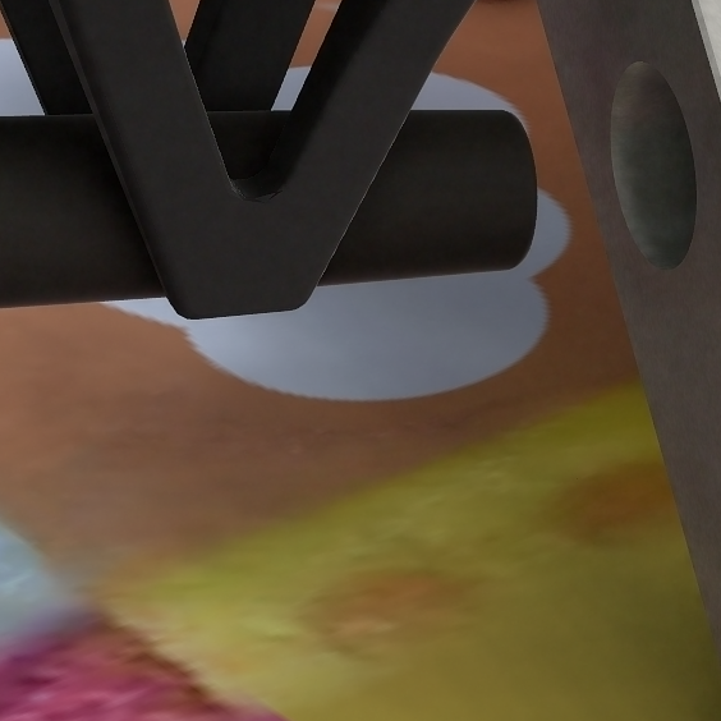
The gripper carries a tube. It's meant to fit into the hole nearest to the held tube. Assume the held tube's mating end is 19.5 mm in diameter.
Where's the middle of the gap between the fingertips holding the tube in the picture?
(198, 268)
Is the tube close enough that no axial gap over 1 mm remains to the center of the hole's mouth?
no
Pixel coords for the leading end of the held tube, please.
(510, 189)
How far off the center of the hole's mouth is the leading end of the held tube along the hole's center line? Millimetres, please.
17.2 mm
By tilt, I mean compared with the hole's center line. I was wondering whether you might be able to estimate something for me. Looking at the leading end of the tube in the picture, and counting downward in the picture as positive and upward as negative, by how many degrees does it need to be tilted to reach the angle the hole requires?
-5.6°
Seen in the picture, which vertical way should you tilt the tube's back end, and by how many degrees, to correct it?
Down, 5.6°
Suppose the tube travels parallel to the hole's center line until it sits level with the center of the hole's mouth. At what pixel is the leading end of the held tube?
(651, 168)
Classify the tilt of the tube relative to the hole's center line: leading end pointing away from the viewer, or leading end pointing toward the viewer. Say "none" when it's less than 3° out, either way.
none
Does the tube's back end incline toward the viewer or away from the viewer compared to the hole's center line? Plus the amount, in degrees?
toward, 1.1°
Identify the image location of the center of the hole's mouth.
(652, 166)
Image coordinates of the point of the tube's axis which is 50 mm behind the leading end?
(72, 209)
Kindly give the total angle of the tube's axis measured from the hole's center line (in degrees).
5.7°
